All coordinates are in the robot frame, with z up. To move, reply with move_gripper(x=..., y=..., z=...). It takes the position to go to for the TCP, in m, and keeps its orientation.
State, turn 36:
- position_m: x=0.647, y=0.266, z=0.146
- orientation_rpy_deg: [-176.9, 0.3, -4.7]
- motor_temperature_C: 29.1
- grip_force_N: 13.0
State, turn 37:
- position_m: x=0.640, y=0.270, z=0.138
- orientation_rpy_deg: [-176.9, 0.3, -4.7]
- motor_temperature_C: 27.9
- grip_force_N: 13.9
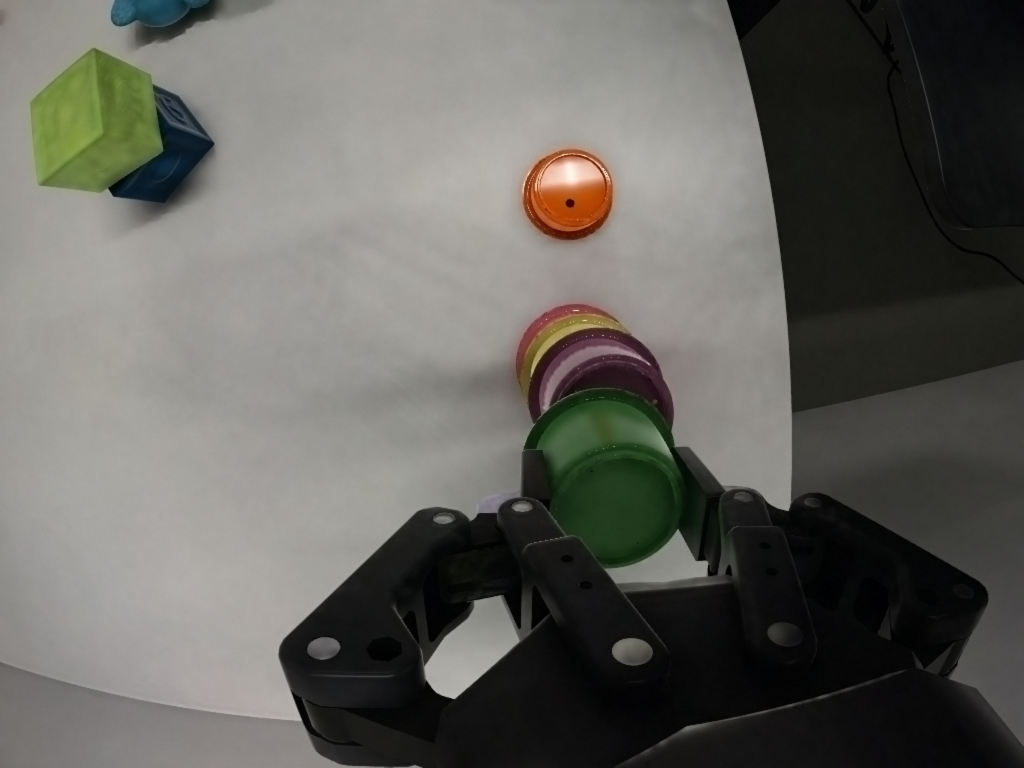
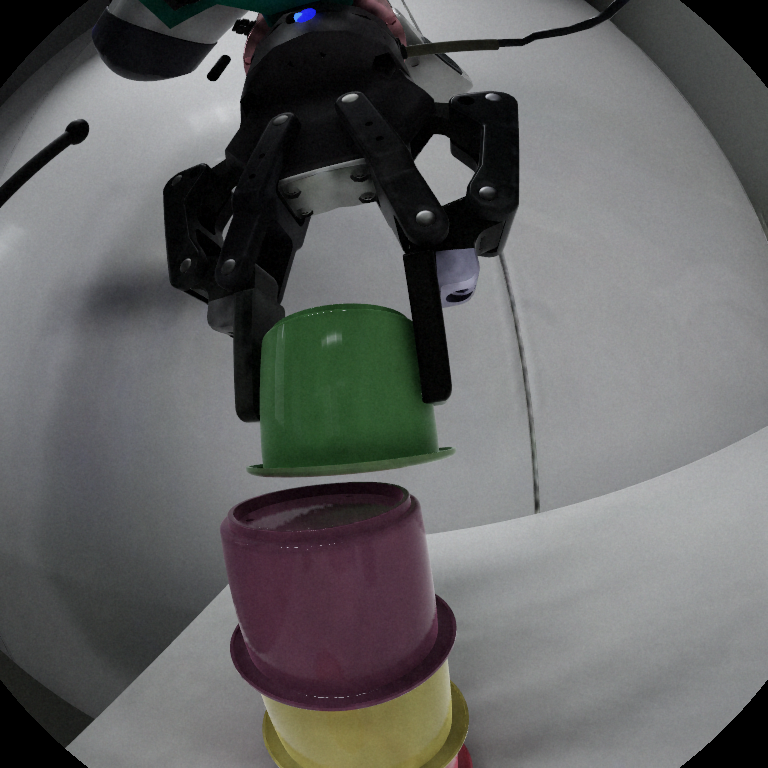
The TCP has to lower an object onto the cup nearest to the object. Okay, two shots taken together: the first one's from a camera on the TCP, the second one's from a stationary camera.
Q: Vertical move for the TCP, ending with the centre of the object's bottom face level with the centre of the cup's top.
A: move_gripper(x=0.640, y=0.270, z=0.132)
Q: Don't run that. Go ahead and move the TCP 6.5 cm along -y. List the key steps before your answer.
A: Now at x=0.640, y=0.270, z=0.138
Move by x=0.000, y=-0.065, z=0.000
x: 0.640 + 0.000 = 0.640
y: 0.270 - 0.065 = 0.205
z: 0.138 + 0.000 = 0.138
Answer: move_gripper(x=0.640, y=0.205, z=0.138)
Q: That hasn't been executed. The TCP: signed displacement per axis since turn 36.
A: x=-0.007, y=0.004, z=-0.008
